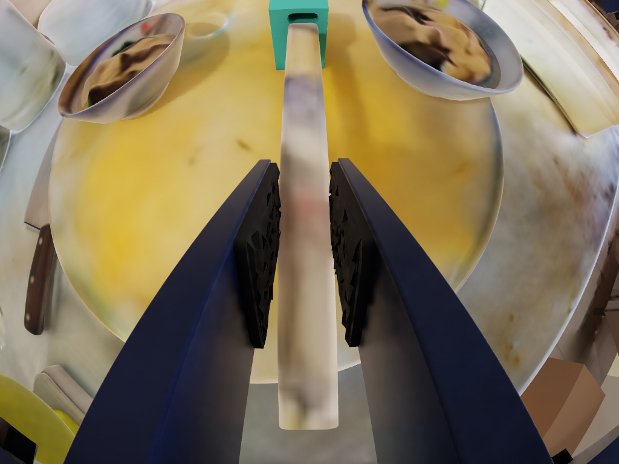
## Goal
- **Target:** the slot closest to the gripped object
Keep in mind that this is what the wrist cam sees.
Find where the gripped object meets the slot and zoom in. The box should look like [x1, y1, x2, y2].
[220, 0, 350, 130]
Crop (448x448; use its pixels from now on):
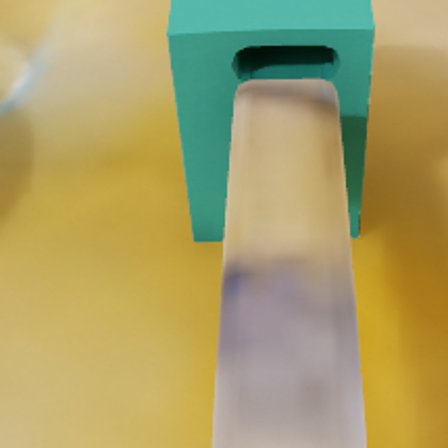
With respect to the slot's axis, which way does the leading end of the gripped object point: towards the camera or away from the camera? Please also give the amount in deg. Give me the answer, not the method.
away, 8 degrees
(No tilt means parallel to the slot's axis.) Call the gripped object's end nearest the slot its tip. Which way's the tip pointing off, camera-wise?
Away from the camera.
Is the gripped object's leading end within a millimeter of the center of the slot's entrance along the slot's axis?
no
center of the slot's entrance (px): (286, 63)
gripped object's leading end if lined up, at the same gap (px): (287, 106)
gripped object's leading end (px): (286, 94)
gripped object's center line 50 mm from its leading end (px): (287, 253)
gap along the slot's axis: 15 mm
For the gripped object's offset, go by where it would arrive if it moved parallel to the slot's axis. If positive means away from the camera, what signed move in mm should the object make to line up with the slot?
+3 mm
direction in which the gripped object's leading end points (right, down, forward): [-0.02, -0.94, 0.34]
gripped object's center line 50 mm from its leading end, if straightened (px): (291, 288)
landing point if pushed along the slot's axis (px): (285, 52)
